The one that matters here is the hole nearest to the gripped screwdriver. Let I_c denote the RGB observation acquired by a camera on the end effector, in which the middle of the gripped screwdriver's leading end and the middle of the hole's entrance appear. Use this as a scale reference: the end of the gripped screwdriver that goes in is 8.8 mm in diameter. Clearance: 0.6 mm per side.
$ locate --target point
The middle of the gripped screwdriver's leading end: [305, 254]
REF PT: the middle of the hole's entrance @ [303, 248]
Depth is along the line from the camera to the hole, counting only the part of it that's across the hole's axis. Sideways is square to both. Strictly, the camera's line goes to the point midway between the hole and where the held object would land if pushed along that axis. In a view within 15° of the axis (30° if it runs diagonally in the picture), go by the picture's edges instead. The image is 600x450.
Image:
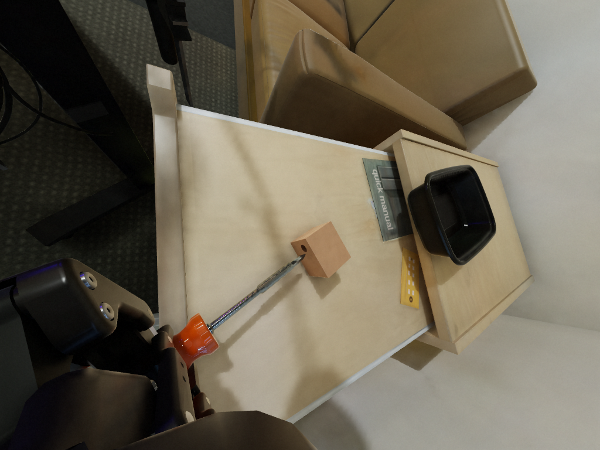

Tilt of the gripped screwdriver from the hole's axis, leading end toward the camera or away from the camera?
away
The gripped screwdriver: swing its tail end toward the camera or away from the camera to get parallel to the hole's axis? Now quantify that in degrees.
away, 6°
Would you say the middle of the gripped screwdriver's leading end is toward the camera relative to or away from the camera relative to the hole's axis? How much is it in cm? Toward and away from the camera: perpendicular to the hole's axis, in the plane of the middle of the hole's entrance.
Can't tell exactly from this view: probably between 0.90 cm toward and 0.20 cm away. I'd look again from closer, or from another side.
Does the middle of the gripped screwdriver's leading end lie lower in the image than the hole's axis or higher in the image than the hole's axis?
lower
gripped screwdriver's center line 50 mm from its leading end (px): [269, 282]
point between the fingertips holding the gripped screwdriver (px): [165, 357]
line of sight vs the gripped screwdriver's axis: 58°
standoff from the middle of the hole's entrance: 0.44 cm
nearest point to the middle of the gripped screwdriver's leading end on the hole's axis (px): [301, 250]
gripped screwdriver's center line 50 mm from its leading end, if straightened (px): [267, 282]
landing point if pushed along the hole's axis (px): [308, 252]
